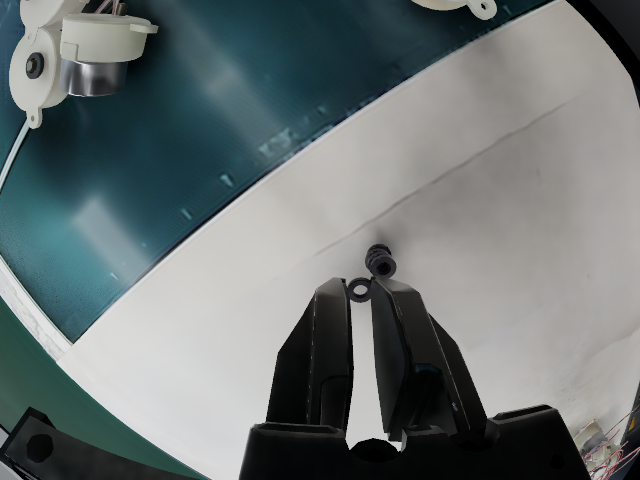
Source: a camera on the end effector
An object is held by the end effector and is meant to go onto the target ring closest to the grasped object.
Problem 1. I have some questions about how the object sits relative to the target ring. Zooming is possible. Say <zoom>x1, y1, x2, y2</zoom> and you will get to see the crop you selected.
<zoom>310, 210, 430, 330</zoom>
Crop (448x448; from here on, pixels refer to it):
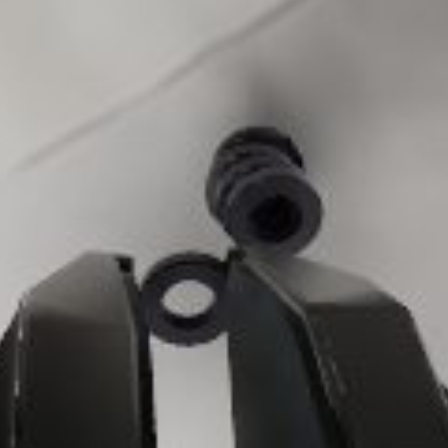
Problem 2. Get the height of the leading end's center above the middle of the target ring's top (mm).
5.4 mm
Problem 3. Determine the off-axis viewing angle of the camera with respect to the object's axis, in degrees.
32 degrees
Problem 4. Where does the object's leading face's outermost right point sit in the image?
[237, 282]
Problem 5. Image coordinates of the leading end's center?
[187, 293]
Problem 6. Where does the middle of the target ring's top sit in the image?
[275, 219]
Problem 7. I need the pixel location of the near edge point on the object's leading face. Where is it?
[177, 250]
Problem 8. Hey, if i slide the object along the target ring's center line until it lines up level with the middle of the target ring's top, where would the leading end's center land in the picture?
[183, 263]
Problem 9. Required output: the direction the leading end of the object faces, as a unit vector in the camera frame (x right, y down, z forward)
[0.04, -0.40, 0.92]
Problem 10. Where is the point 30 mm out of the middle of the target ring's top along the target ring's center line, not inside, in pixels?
[332, 417]
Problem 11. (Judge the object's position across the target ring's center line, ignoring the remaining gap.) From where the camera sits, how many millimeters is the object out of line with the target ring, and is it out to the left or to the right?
9.6 mm, to the left
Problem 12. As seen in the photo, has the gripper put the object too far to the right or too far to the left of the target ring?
It has put it too far to the left.
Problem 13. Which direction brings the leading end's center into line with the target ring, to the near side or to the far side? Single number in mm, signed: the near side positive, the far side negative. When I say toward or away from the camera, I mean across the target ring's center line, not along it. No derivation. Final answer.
2.5
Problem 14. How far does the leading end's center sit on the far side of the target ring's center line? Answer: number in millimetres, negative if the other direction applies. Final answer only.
2.5
